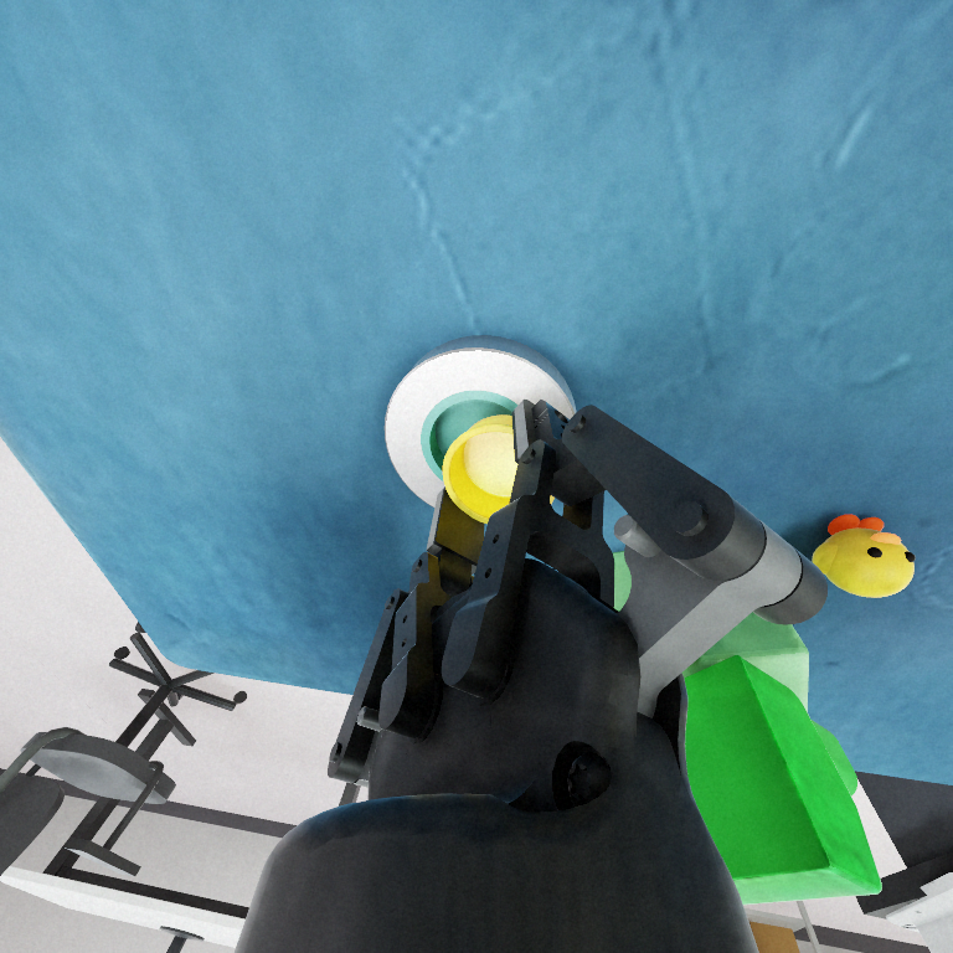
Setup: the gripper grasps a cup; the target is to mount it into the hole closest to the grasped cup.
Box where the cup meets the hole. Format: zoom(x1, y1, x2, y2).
zoom(410, 340, 660, 590)
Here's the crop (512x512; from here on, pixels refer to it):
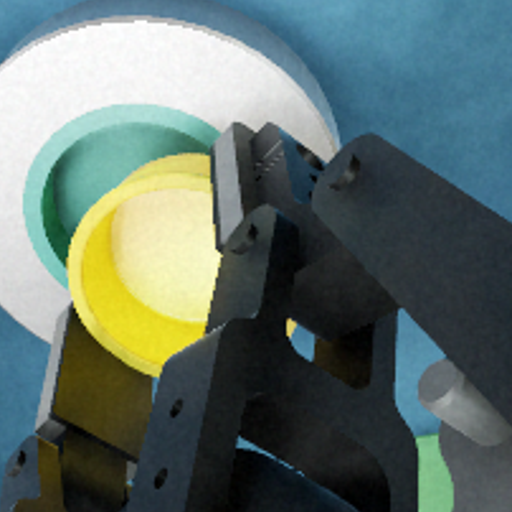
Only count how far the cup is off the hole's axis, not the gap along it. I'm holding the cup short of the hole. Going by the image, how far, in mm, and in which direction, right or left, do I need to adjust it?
13 mm, left
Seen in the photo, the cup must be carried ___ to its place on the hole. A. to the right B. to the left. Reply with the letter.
B
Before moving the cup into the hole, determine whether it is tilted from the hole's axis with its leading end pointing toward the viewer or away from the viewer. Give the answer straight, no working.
away
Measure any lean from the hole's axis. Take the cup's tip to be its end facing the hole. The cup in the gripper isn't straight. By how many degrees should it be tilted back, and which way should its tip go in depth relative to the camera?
2.8°, tip toward the camera
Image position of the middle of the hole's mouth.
(142, 220)
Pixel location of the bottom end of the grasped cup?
(195, 243)
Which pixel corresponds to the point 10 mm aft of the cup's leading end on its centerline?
(188, 265)
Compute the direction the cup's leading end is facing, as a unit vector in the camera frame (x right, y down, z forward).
[0.20, -0.49, 0.85]
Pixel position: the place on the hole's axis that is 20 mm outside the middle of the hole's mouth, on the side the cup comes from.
(128, 269)
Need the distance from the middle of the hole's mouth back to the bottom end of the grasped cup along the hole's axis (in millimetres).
5
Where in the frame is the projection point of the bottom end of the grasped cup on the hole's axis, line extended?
(138, 232)
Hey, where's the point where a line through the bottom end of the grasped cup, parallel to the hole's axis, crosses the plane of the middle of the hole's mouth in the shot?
(197, 230)
